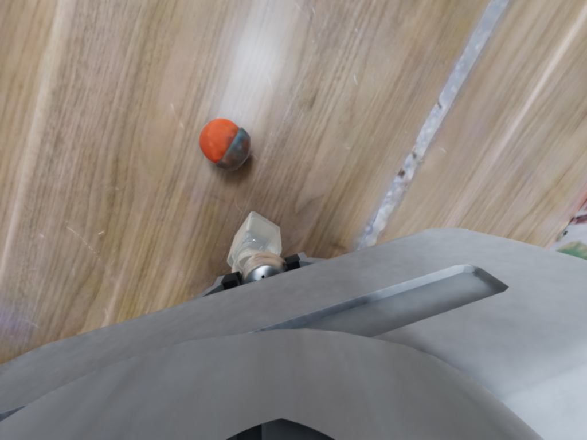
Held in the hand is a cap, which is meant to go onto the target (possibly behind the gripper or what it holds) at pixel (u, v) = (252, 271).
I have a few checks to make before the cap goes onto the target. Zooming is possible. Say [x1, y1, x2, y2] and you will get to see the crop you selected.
[210, 210, 320, 320]
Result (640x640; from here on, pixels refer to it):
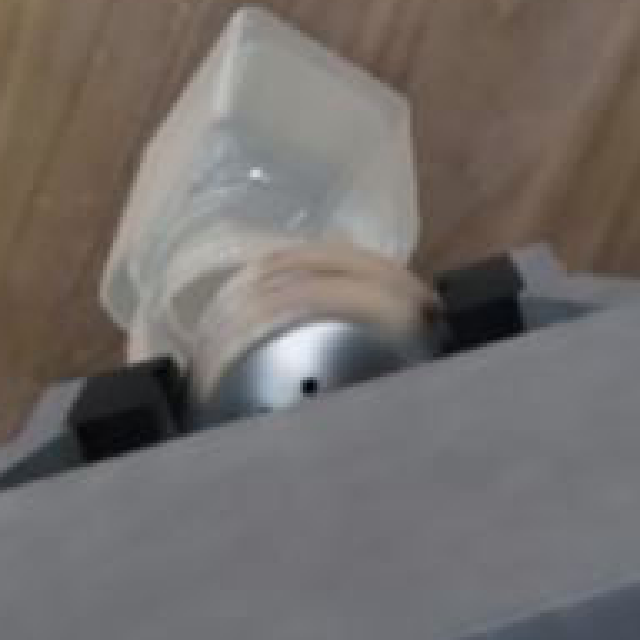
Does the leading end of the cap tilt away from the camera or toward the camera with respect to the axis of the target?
away
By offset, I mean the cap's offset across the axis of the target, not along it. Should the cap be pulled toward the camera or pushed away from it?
pushed
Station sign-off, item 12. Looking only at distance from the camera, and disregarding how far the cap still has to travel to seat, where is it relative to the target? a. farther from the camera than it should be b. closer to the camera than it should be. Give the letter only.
b
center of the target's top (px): (249, 354)
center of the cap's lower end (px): (323, 369)
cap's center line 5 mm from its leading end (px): (323, 385)
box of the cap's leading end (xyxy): [188, 242, 453, 493]
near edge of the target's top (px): (256, 244)
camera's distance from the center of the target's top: 16.1 cm
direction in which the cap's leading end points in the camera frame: [-0.14, -0.12, 0.98]
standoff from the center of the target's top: 5.0 mm
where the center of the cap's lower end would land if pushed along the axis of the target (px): (323, 350)
